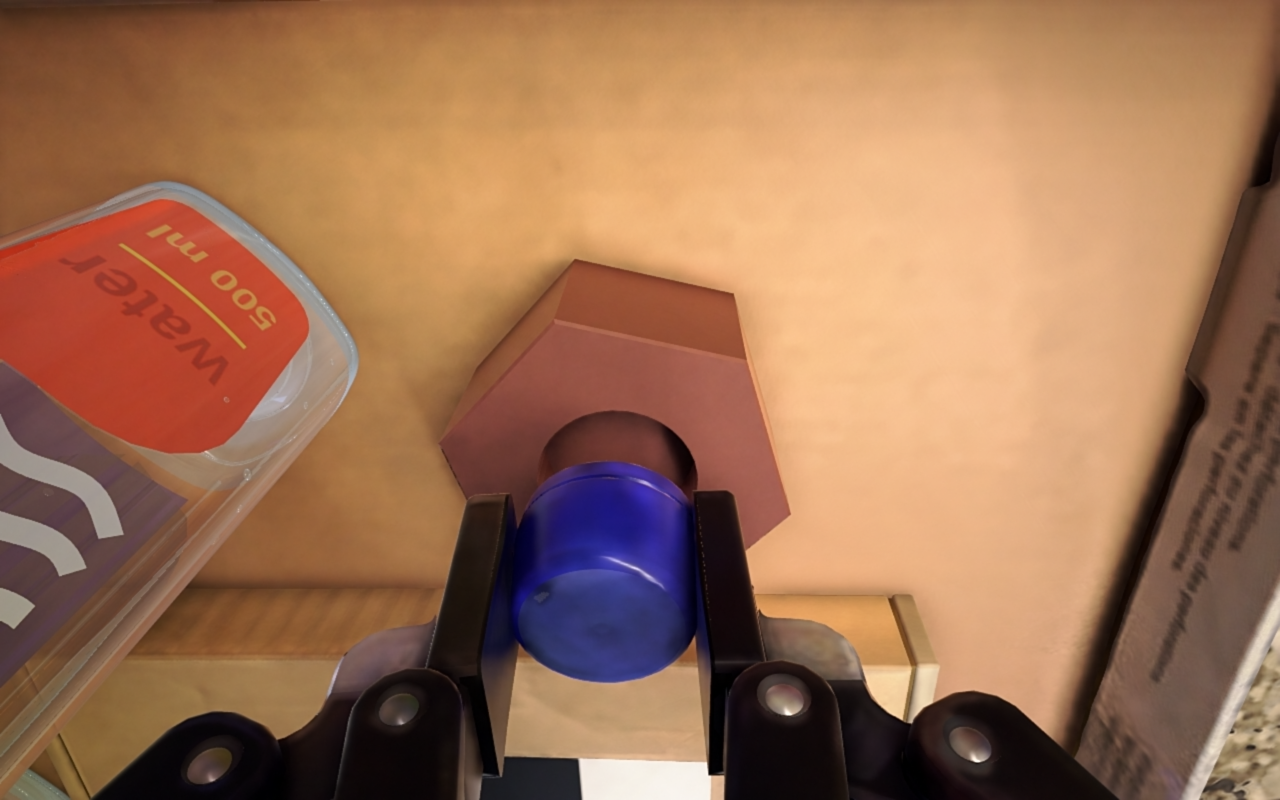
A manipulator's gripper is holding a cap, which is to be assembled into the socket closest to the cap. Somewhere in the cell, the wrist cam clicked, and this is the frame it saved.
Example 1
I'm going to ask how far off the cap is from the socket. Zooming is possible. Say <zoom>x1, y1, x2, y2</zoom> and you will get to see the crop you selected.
<zoom>460, 290, 870, 700</zoom>
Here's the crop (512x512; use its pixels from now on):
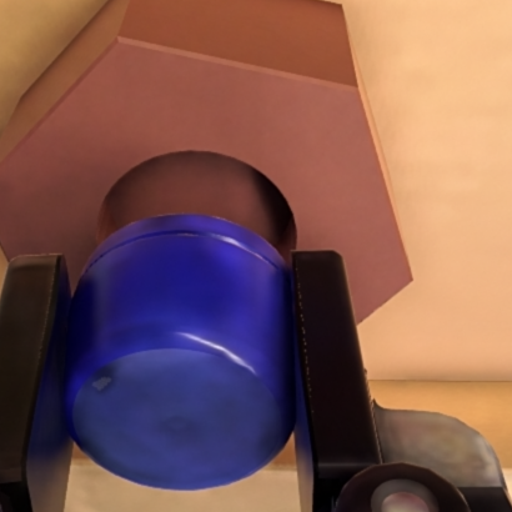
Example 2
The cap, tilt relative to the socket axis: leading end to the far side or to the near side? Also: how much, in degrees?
6 degrees to the near side
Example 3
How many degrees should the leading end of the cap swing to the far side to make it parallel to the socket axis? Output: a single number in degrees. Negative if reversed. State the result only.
6
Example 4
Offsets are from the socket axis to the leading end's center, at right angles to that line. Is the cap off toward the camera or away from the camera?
toward the camera
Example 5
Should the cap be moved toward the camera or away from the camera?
away from the camera
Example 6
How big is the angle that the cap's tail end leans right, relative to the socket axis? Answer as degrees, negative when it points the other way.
1
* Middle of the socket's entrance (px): [196, 239]
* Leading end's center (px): [188, 295]
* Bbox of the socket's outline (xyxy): [96, 150, 297, 319]
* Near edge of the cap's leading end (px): [198, 209]
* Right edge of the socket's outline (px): [296, 249]
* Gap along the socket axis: 22.7 mm
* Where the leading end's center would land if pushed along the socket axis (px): [198, 207]
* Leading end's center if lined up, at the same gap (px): [186, 329]
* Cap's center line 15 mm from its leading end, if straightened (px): [180, 369]
